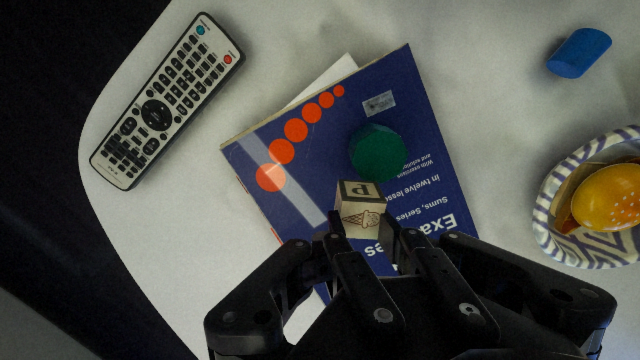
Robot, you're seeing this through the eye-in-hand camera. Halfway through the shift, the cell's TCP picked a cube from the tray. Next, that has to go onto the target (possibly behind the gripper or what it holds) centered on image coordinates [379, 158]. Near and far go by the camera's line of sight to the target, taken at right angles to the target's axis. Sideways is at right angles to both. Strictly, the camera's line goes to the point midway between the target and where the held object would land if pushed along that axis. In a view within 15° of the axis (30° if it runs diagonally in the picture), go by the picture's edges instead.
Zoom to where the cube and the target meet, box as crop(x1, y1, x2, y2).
crop(280, 50, 510, 280)
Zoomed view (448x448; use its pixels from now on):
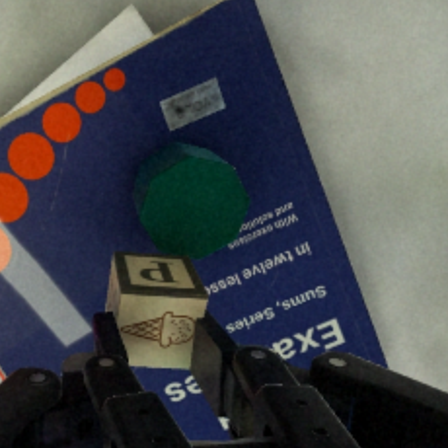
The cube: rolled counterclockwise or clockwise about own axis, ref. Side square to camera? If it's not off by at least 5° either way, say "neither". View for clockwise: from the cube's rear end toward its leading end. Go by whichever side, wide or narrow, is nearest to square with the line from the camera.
Clockwise
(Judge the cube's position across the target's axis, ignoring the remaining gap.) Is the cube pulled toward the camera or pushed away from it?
pushed
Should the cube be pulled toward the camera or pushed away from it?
pulled
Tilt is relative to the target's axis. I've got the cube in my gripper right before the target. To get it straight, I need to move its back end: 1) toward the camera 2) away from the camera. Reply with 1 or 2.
1
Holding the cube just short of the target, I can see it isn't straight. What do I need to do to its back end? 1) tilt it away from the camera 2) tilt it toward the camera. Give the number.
2
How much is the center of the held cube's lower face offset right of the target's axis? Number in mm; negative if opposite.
-27.5
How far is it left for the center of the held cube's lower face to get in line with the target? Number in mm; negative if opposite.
-27.5
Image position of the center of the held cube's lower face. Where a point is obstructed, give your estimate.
[145, 288]
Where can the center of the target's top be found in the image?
[194, 210]
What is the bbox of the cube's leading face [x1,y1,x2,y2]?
[103, 250, 189, 323]
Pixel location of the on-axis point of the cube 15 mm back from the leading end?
[151, 309]
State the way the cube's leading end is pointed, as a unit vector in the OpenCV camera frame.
[-0.02, -0.45, 0.89]
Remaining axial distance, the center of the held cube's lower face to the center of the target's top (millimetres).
3.0 mm
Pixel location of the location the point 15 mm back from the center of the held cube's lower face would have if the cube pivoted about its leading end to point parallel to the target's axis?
[148, 305]
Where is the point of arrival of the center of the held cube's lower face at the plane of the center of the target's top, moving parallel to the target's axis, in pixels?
[144, 285]
